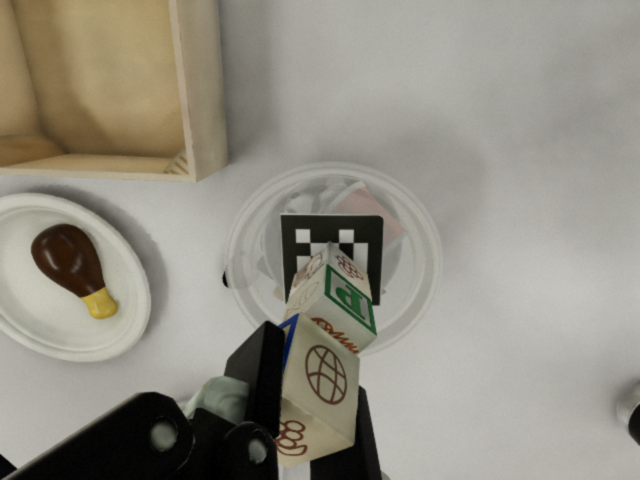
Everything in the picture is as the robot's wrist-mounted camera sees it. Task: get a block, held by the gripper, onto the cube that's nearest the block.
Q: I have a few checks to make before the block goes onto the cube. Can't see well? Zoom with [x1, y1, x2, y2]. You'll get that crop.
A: [200, 210, 470, 480]
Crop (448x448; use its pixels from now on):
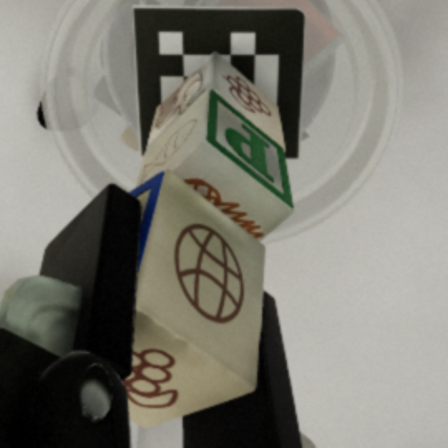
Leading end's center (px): [169, 235]
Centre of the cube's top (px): [210, 214]
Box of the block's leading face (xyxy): [75, 165, 268, 293]
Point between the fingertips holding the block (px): [164, 267]
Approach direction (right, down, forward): [0.05, -0.36, 0.93]
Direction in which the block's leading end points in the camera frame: [0.14, -0.56, 0.82]
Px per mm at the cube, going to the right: 4.1
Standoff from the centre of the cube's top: 17 mm
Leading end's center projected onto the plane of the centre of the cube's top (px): [176, 189]
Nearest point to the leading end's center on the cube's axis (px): [208, 262]

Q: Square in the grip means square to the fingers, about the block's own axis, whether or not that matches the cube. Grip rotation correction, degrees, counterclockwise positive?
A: +3°

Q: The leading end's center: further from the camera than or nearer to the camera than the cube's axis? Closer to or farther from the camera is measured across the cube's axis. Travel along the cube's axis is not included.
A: Nearer

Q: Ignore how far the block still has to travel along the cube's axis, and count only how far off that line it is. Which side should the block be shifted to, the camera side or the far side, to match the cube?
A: The far side, 6 mm.

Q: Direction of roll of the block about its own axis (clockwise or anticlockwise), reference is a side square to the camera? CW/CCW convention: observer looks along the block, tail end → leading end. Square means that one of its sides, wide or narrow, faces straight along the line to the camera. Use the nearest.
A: Clockwise

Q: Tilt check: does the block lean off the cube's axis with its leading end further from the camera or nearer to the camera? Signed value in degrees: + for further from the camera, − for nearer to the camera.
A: -14

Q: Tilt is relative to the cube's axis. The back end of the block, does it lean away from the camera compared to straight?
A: Yes

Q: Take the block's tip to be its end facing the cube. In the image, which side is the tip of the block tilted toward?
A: Right

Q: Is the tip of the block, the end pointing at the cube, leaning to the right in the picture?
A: Yes

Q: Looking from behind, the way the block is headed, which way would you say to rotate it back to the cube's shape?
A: Counterclockwise.
